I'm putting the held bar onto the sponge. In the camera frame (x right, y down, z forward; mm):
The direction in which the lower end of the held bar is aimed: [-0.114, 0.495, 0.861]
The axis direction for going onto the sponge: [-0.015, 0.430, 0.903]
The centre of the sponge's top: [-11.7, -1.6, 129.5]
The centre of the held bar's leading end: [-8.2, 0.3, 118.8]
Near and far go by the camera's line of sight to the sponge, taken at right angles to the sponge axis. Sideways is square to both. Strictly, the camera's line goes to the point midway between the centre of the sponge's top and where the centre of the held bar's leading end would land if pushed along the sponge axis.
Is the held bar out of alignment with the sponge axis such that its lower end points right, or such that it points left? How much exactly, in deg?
left, 6 degrees
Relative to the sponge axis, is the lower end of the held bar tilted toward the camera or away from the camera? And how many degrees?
toward, 3 degrees
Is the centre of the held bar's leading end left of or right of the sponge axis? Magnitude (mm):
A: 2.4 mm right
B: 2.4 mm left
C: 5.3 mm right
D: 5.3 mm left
A
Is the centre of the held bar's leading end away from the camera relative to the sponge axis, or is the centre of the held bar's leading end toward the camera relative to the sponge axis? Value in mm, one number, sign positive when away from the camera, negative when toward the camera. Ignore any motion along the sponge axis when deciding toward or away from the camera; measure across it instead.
-6.8
